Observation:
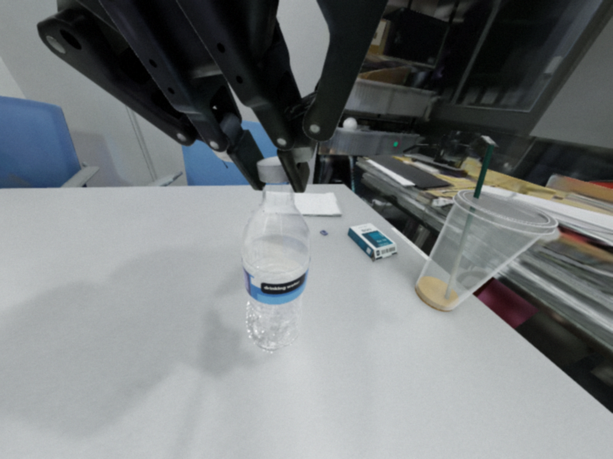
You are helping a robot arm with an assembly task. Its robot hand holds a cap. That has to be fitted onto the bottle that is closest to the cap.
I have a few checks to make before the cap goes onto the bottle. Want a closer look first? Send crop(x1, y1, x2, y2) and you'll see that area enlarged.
crop(220, 130, 320, 230)
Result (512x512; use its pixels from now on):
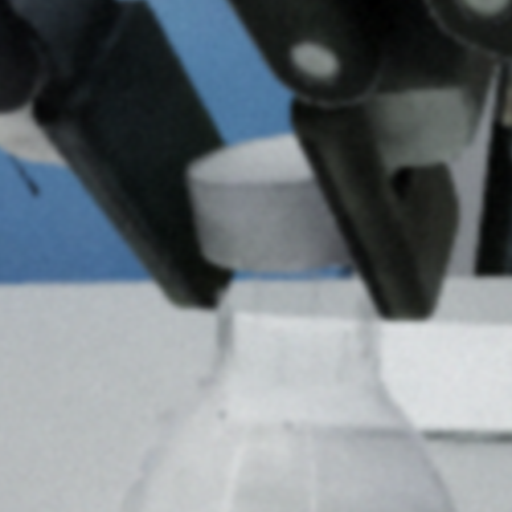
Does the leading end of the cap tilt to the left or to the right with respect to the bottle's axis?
Right
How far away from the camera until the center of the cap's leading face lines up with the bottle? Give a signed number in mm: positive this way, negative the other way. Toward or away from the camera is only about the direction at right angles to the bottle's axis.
-3
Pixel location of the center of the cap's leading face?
(307, 240)
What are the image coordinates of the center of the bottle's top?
(299, 302)
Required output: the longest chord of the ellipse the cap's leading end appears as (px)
209
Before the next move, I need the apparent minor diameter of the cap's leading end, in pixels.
60
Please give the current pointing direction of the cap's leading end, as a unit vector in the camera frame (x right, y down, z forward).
[0.08, 0.84, 0.53]
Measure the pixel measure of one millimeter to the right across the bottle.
7.0
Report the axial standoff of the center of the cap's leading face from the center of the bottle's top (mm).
8
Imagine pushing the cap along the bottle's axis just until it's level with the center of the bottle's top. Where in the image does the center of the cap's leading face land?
(305, 295)
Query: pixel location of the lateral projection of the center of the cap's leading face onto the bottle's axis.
(300, 247)
